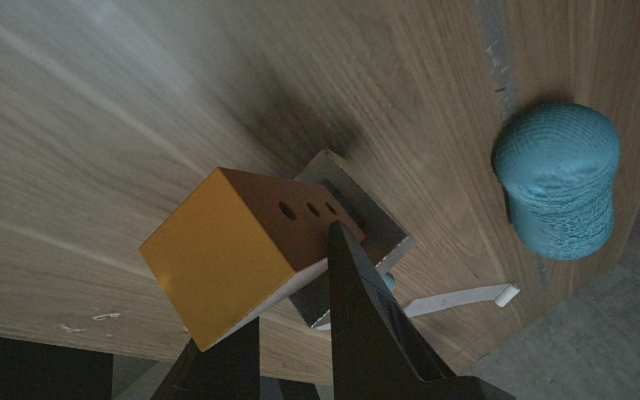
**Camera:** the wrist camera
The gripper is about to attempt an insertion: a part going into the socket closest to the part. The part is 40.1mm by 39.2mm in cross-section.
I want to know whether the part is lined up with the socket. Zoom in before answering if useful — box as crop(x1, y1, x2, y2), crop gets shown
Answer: crop(140, 100, 420, 380)
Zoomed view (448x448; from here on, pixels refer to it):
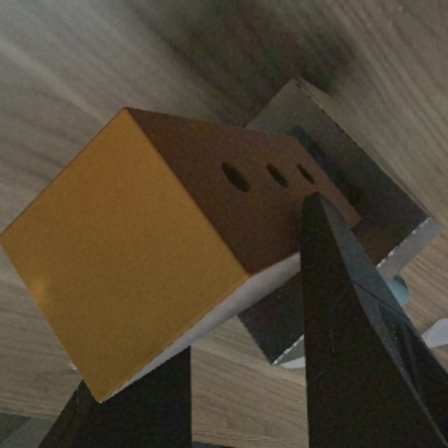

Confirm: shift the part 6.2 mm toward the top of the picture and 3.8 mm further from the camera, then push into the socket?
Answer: No. Tilt the part's back end 10° toward the top of the picture and 8° further from the camera, pivoting on its leading end. Turn it 5° anticlockwise, as seen from its back end. Then make that move, and push it straight in.

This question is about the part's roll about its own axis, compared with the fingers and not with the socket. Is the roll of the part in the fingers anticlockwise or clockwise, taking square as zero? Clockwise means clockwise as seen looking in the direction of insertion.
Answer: anticlockwise

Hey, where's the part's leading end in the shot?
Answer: (288, 211)

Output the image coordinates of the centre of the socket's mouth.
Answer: (292, 195)

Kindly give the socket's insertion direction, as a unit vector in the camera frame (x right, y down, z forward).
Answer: [0.39, 0.22, 0.90]

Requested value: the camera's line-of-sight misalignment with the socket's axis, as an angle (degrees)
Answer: 24°

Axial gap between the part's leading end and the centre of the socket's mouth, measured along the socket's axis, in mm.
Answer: 6.6 mm

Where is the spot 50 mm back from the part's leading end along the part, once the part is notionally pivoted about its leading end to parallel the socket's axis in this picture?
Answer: (221, 188)

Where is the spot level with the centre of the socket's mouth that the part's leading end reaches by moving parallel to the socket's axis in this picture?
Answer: (295, 213)
